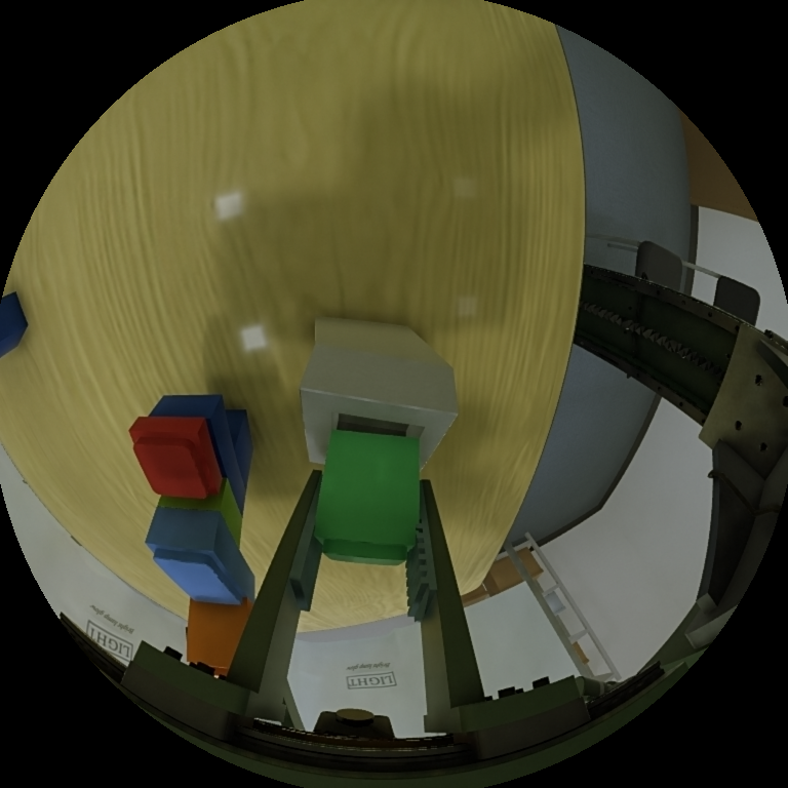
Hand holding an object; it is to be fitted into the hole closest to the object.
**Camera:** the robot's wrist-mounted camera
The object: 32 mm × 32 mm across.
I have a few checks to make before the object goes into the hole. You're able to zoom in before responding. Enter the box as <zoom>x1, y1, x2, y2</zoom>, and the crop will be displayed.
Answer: <zoom>280, 370, 500, 590</zoom>
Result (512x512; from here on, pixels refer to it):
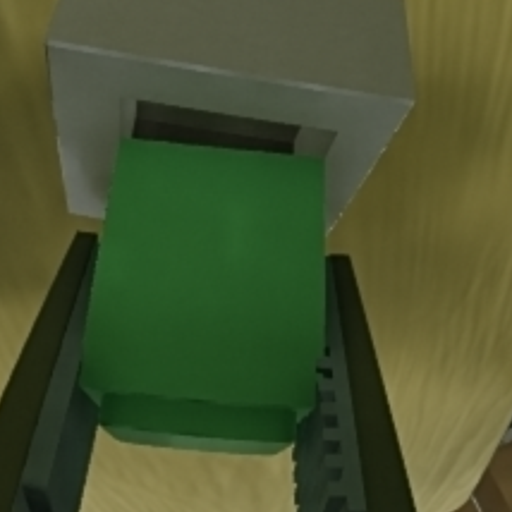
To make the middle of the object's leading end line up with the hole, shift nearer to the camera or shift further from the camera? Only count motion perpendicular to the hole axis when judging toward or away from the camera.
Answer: nearer
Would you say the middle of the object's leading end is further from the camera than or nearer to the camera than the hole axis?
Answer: further
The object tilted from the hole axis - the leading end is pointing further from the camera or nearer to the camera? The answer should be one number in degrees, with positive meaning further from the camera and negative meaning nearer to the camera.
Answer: -0.3
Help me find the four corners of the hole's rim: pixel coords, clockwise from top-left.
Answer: [119, 96], [338, 131], [290, 222], [119, 196]
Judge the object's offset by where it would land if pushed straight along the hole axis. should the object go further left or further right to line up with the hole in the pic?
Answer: further left
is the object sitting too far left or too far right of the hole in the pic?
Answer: too far right
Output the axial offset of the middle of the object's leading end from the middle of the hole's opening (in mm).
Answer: 3.3
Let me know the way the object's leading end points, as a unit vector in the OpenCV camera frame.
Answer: [0.05, -0.77, 0.64]
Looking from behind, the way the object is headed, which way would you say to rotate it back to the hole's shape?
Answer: Clockwise.
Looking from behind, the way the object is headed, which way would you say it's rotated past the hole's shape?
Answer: Counterclockwise.
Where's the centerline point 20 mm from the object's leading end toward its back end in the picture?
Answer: [208, 302]
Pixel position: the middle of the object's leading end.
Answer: [218, 194]
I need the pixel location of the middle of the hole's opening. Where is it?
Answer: [216, 168]
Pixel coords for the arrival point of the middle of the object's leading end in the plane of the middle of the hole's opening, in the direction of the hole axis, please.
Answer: [220, 177]
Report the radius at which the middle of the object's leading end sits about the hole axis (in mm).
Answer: 3.2
